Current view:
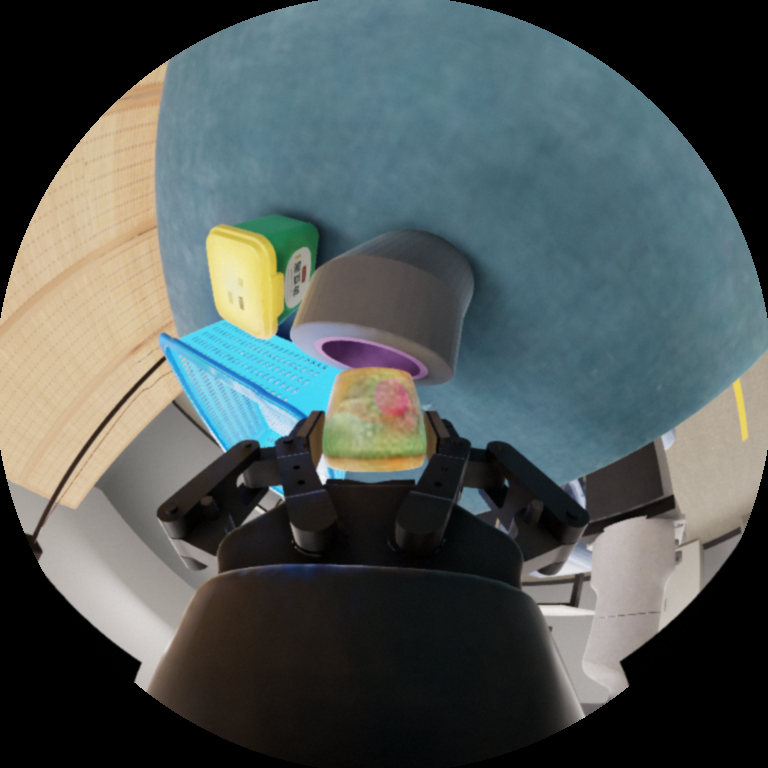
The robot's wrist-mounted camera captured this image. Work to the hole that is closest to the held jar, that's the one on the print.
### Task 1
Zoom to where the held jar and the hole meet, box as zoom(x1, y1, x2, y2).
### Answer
zoom(280, 310, 500, 530)
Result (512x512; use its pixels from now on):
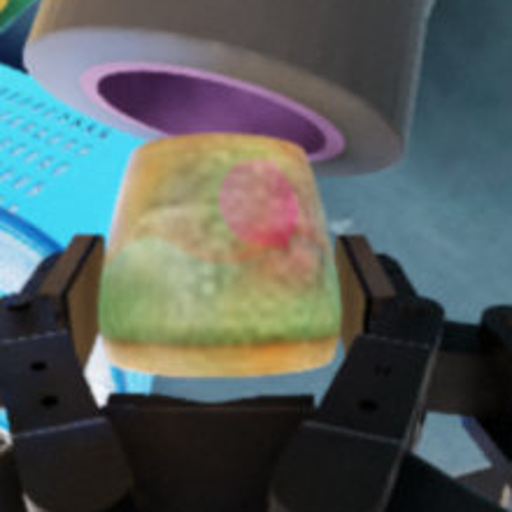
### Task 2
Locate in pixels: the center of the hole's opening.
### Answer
(210, 119)
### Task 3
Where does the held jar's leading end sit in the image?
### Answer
(218, 152)
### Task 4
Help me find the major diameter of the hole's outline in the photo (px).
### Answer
236 px
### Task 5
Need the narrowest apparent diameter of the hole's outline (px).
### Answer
64 px
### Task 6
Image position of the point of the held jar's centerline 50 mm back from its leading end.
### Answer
(220, 350)
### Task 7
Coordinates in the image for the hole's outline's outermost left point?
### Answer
(97, 90)
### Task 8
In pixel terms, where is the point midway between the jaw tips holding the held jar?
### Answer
(219, 274)
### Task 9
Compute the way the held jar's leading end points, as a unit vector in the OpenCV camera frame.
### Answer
[-0.01, -0.98, 0.18]
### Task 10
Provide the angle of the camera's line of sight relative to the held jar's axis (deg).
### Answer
78 deg
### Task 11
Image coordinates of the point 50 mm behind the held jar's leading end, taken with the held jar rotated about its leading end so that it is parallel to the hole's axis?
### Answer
(170, 344)
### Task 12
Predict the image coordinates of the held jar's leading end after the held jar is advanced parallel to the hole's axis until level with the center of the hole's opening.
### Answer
(225, 125)
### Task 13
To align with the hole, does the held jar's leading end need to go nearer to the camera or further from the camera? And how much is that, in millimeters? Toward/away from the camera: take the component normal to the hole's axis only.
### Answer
Unclear from this view: somewhere between 5.0 mm nearer and 5.0 mm further. A closer look or another angle would help.
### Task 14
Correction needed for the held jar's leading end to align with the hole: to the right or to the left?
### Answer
left
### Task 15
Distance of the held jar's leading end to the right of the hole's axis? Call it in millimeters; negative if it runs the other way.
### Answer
+4.1
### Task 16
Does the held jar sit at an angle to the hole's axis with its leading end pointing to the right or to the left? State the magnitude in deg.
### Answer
left, 14 deg
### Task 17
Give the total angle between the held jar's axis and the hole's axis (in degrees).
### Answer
14 deg
